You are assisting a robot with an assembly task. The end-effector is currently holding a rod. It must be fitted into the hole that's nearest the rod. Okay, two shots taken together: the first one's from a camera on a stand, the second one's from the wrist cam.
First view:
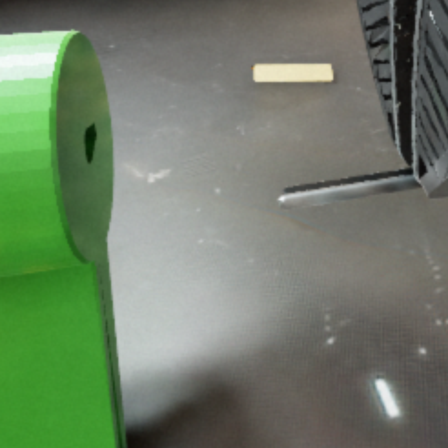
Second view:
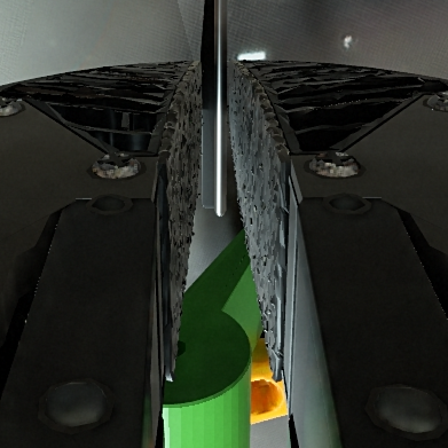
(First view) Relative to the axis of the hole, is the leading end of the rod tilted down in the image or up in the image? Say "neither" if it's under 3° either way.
neither
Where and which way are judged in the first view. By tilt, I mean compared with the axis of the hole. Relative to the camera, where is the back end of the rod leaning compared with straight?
Toward the camera
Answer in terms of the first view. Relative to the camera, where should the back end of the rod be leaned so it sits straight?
Away from the camera
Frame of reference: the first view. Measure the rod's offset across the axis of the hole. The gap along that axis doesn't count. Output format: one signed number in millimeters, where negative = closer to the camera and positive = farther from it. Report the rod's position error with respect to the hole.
-3.1
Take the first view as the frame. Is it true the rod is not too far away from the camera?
Yes
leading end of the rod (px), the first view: (277, 199)
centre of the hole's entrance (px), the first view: (91, 143)
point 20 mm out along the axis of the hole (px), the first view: (218, 130)
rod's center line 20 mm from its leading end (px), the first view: (396, 180)
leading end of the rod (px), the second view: (213, 213)
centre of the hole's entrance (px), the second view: (167, 346)
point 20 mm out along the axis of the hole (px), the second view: (164, 266)
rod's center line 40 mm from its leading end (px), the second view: (214, 23)
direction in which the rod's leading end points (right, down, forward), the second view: [0.03, 0.90, 0.44]
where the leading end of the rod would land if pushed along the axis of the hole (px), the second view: (214, 325)
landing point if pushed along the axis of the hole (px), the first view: (89, 224)
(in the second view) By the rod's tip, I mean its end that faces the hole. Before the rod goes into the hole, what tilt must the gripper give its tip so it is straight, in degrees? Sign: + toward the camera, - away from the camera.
+2.0°
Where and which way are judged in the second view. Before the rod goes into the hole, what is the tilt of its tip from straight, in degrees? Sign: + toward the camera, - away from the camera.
-2.0°
